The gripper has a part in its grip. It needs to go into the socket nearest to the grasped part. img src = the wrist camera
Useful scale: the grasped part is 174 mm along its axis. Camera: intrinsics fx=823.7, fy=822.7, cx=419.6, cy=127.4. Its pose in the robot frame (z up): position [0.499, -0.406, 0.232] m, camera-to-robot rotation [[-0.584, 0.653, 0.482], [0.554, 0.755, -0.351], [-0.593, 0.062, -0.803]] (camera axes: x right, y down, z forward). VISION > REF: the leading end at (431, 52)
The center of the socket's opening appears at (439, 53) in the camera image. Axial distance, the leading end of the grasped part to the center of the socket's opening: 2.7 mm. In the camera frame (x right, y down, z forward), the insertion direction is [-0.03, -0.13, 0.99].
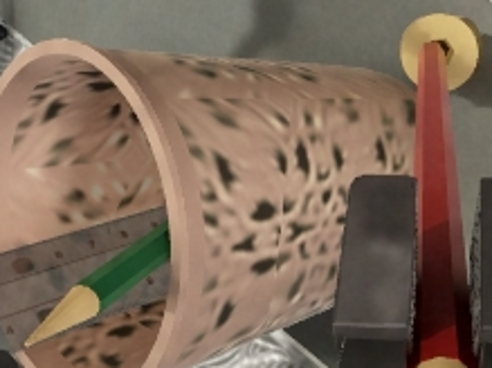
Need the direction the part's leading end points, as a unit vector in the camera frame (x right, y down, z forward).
[0.01, -0.30, 0.95]

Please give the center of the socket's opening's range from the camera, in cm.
23.7 cm

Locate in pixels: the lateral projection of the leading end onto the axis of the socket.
(440, 53)

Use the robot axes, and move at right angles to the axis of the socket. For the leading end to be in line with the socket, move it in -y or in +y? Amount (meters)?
0.001 m +y

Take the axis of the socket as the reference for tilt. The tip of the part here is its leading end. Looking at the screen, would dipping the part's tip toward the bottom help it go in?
Yes

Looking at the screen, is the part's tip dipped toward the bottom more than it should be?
No

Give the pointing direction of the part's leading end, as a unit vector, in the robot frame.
[0.26, -0.56, -0.79]

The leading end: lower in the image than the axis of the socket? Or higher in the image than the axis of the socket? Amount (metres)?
0.000 m

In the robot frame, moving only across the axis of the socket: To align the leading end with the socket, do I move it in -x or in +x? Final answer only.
-x

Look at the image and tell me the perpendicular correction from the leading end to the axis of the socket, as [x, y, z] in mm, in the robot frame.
[-1.2, 1.5, -1.5]

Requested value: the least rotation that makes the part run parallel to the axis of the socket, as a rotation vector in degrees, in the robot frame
[4, -7, 6]

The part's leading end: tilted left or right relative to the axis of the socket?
Right

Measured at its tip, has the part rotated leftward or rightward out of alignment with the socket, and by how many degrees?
Rightward, 2°
